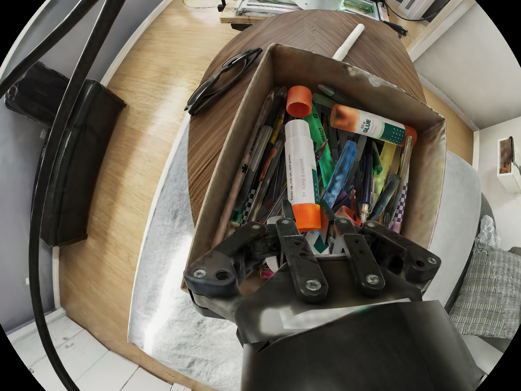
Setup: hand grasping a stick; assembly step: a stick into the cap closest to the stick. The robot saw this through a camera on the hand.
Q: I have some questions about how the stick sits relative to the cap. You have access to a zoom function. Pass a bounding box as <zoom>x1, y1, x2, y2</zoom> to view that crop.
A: <zoom>220, 90, 380, 250</zoom>
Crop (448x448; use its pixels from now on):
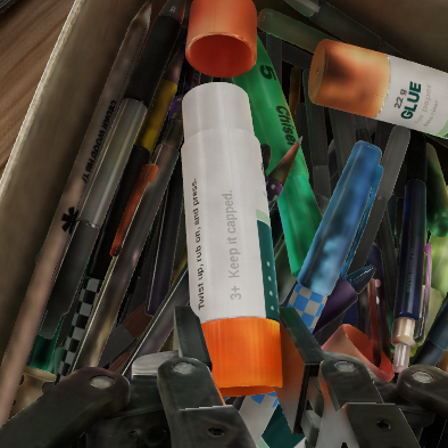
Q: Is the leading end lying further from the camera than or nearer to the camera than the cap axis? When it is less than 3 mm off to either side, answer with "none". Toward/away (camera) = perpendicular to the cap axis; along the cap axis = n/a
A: none
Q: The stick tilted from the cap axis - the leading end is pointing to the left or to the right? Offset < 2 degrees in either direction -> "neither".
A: left
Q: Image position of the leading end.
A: (215, 102)
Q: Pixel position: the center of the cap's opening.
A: (220, 56)
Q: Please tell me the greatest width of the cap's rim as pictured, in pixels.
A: 65
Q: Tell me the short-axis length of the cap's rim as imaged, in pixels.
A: 41
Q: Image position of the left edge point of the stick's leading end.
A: (181, 103)
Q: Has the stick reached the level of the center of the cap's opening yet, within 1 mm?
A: no
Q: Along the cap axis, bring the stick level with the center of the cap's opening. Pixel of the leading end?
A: (218, 56)
